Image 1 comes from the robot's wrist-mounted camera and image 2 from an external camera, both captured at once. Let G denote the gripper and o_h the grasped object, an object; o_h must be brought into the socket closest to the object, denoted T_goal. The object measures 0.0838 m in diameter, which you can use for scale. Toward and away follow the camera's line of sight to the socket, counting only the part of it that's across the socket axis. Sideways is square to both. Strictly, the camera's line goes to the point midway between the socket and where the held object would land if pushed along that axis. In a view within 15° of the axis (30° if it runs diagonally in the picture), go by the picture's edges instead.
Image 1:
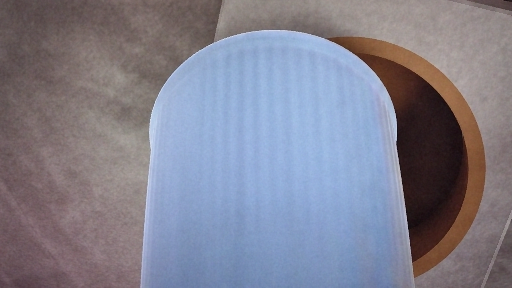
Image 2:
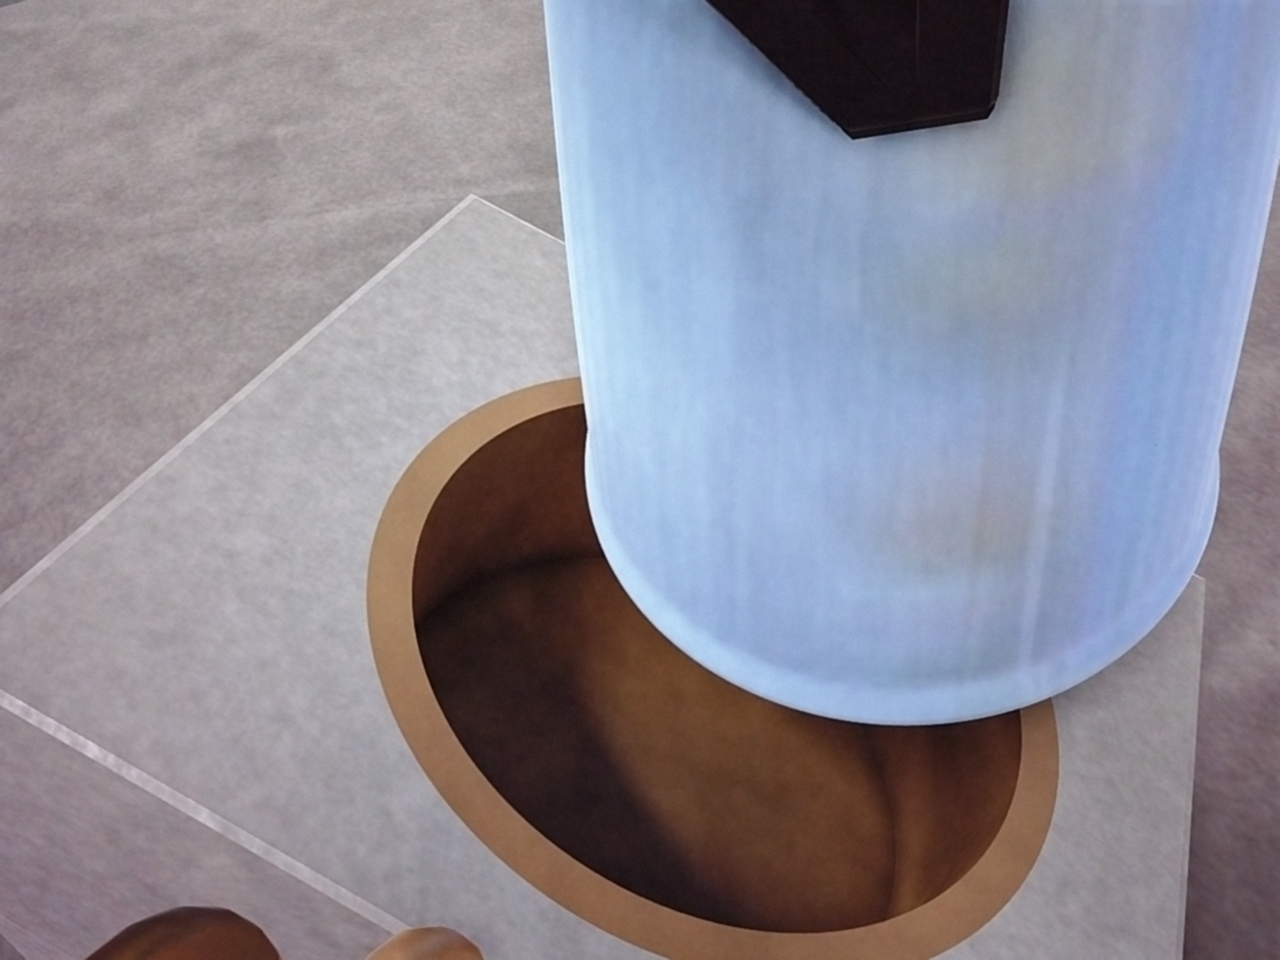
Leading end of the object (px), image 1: [272, 142]
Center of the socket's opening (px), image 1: [345, 168]
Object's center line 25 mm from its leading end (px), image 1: [273, 190]
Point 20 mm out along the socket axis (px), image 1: [337, 183]
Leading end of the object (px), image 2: [888, 438]
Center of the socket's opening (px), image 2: [730, 622]
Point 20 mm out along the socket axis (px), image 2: [788, 526]
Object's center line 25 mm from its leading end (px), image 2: [892, 319]
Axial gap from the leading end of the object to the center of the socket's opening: 20.9 mm
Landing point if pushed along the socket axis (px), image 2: [826, 536]
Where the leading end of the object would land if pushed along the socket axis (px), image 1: [287, 131]

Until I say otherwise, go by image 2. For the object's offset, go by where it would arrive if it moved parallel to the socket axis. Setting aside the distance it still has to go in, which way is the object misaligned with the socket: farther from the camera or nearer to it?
Farther

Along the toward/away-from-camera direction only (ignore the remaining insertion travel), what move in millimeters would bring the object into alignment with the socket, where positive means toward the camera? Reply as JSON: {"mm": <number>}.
{"mm": 25.4}

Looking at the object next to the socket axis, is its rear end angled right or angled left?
Left

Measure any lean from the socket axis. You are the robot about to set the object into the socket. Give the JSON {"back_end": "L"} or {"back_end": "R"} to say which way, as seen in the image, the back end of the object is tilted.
{"back_end": "L"}

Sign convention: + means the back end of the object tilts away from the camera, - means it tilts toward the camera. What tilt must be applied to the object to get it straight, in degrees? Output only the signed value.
+22.9

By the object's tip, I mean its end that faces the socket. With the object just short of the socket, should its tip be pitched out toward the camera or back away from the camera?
Out toward the camera

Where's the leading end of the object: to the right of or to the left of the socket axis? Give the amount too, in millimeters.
5.1 mm right
